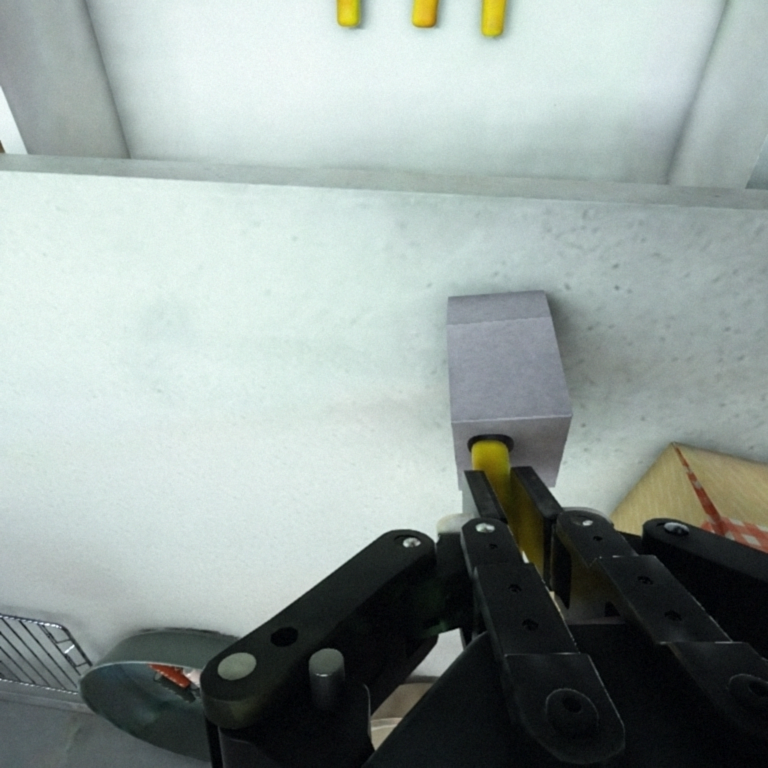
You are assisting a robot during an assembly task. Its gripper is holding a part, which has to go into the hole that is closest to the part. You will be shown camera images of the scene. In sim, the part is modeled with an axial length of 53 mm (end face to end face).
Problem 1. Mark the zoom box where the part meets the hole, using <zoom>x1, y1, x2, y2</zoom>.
<zoom>430, 400, 530, 500</zoom>
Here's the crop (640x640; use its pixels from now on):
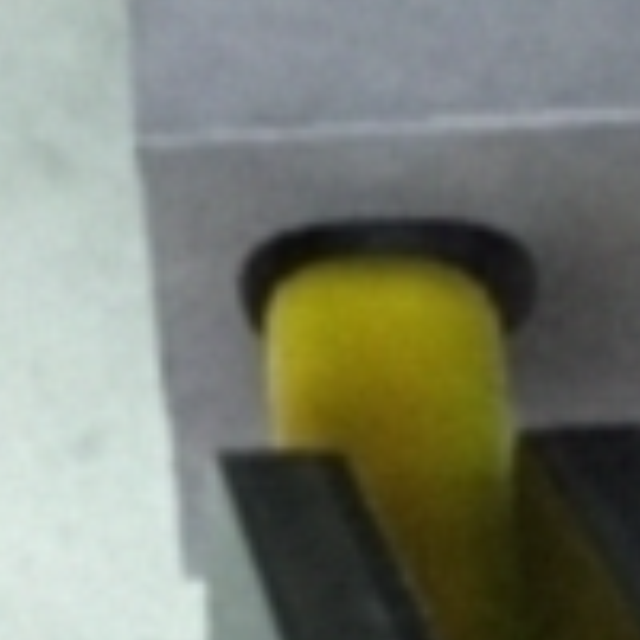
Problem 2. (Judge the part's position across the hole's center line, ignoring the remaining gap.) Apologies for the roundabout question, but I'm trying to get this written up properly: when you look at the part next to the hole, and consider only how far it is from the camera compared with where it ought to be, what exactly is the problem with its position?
It's too close to the camera
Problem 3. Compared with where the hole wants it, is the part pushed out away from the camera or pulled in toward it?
Pulled in
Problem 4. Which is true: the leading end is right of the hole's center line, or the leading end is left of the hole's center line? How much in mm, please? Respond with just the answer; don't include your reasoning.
left, 0.4 mm
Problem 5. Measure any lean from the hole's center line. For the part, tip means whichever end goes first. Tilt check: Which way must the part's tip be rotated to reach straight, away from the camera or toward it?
The tip must be rotated 8° away from the camera.
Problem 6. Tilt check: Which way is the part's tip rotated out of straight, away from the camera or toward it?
The tip is rotated 8° toward the camera.
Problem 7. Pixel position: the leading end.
(377, 281)
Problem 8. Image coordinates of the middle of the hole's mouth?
(386, 292)
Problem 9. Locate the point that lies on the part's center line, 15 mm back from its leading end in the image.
(403, 543)
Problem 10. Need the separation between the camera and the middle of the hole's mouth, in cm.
18.5 cm
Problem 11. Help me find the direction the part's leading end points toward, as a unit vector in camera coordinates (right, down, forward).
[0.01, -0.88, 0.48]
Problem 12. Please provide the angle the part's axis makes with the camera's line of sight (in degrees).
69°
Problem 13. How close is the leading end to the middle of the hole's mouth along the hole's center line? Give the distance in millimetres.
0.4 mm
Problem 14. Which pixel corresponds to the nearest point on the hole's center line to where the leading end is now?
(386, 298)
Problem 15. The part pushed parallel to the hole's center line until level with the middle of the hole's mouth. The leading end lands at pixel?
(377, 274)
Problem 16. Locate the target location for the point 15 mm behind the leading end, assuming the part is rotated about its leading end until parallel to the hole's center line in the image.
(402, 529)
